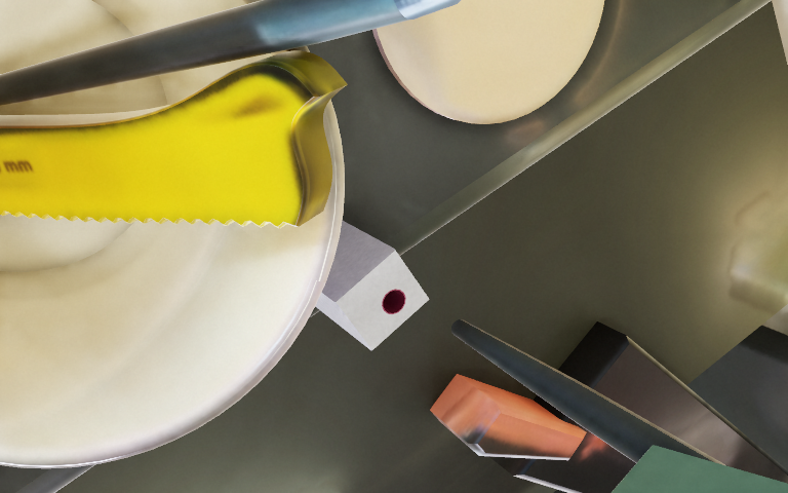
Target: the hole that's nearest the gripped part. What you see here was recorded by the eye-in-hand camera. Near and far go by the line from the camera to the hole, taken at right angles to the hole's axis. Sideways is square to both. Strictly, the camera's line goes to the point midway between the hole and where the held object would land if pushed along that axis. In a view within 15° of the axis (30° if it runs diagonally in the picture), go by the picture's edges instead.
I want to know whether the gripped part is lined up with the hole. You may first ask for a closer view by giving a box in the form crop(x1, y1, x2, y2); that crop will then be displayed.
crop(310, 210, 530, 430)
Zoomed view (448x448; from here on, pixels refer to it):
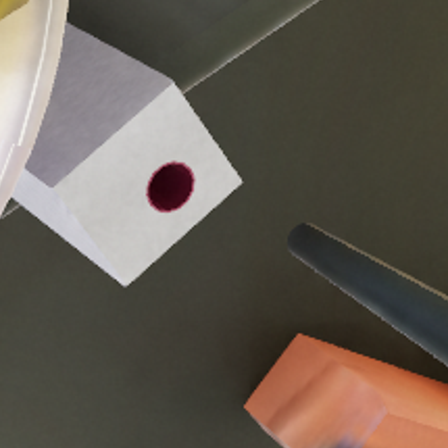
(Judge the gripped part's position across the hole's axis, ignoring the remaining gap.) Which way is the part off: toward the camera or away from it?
Away from the camera, 3.0 mm.
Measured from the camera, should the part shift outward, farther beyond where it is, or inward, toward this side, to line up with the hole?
Inward
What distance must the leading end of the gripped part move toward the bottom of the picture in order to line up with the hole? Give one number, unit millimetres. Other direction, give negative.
3.1
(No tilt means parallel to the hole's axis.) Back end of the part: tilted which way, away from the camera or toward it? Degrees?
Toward the camera, 4°
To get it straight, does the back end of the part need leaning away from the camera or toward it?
Away from the camera
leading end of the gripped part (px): [298, 237]
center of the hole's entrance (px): [170, 187]
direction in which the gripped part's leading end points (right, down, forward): [-0.40, -0.21, 0.89]
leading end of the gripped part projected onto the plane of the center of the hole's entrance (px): [201, 176]
